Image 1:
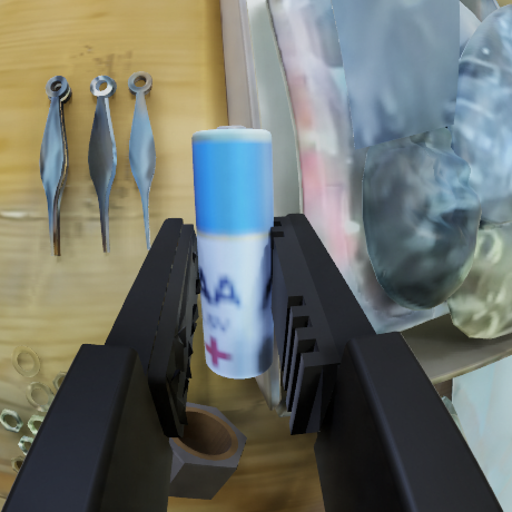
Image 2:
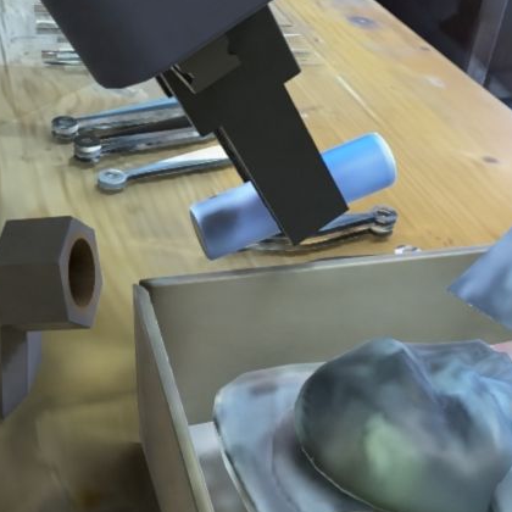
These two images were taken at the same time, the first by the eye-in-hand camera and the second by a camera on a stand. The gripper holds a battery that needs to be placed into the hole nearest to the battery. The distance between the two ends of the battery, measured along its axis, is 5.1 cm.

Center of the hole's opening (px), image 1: (202, 432)
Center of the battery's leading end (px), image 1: (239, 362)
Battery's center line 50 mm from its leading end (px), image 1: (232, 131)
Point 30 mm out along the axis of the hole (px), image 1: (250, 353)
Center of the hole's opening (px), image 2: (82, 272)
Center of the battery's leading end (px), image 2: (198, 234)
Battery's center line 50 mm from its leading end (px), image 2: (383, 159)
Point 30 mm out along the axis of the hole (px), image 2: (200, 266)
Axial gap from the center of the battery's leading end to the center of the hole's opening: 30.1 mm
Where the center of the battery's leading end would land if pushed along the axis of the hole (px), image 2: (79, 242)
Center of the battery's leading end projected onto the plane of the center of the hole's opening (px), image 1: (189, 444)
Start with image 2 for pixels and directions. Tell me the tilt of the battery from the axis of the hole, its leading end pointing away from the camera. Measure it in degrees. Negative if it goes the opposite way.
-20
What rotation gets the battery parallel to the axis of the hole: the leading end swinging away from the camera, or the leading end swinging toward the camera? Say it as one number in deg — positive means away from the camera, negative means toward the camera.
20
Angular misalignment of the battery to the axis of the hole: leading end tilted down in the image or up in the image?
Down
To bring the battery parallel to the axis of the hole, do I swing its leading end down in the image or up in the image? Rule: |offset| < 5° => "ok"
Up
